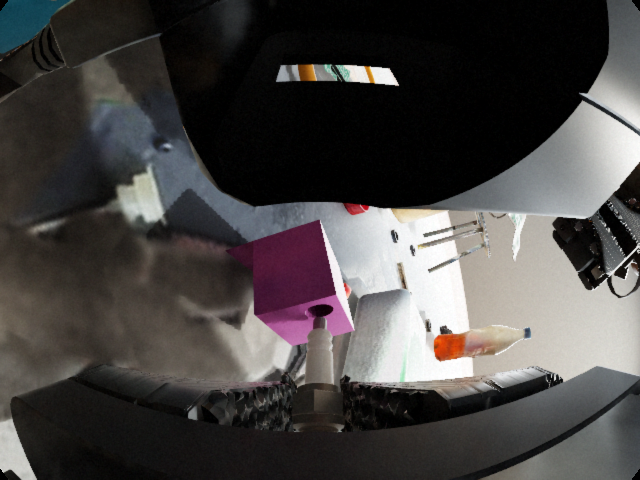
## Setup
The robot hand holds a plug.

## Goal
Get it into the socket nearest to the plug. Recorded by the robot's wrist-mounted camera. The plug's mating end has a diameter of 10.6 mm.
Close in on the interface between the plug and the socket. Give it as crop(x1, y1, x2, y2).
crop(250, 290, 380, 420)
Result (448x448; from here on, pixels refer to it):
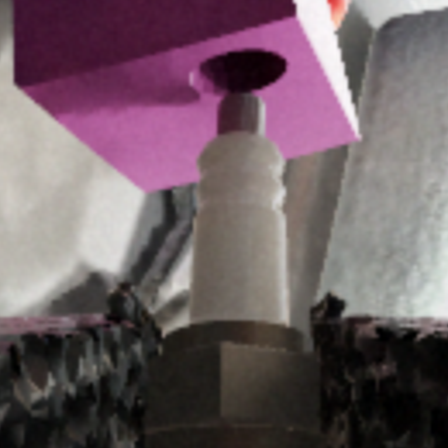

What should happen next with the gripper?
Swing the plug's back end 8.8 degrees right and 9.3 degrees away from the camera, pivoting on its leading end. Shift the plug 4 mm toward the camera. Then slide it straight in.

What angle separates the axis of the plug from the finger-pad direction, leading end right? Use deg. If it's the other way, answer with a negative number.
0.7

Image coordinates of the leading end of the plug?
[241, 102]

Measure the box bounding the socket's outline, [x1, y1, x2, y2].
[189, 49, 287, 95]

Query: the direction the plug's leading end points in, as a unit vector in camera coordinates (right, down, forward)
[0.01, -0.64, 0.77]

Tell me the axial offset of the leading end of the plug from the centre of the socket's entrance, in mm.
2

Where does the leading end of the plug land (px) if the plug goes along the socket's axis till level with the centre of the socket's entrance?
[239, 89]

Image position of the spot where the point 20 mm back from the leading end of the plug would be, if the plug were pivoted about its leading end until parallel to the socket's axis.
[268, 253]

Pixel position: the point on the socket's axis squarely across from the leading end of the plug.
[241, 87]
